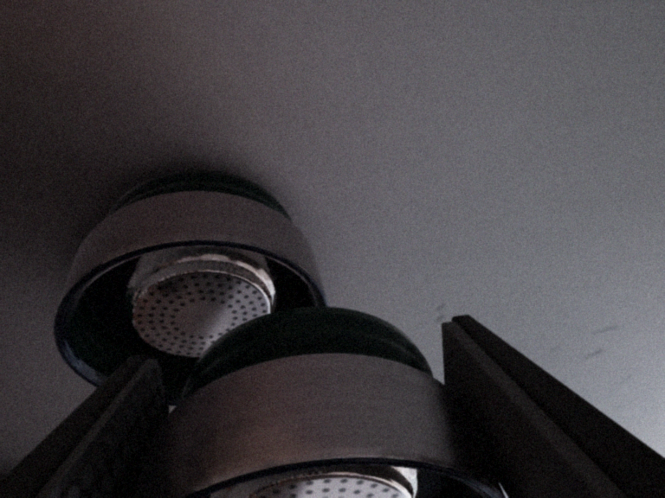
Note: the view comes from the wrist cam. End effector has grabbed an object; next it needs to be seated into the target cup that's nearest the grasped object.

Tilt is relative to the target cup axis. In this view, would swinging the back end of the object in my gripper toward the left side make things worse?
Yes

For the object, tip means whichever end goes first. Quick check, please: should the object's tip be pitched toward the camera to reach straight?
Yes

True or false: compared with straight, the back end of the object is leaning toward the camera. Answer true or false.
true

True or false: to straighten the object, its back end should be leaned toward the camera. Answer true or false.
false

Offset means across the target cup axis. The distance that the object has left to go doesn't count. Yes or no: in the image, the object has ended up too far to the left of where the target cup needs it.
No

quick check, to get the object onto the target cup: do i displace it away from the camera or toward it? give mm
toward the camera, 4.1 mm

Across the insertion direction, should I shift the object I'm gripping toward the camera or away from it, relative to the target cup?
I should shift it toward the camera.
